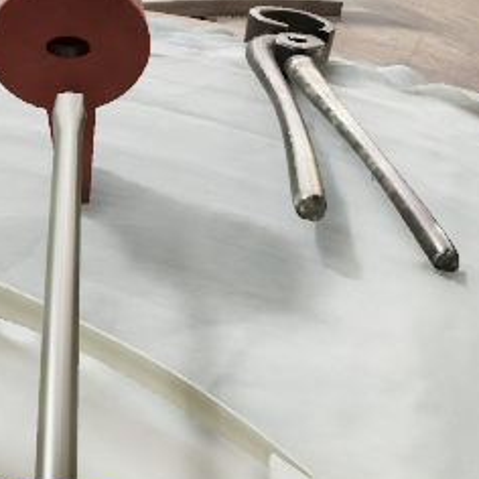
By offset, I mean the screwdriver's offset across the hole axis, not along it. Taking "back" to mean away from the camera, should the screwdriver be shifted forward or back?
forward

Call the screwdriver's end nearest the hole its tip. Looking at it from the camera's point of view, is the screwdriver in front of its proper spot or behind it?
behind

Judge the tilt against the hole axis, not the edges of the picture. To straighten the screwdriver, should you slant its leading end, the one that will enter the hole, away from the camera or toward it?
away

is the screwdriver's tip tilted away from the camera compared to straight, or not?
no

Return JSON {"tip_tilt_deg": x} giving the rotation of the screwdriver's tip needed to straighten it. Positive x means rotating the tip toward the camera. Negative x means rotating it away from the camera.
{"tip_tilt_deg": -2}

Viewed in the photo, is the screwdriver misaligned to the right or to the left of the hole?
Right

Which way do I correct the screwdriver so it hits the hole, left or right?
left

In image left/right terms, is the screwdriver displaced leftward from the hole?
No
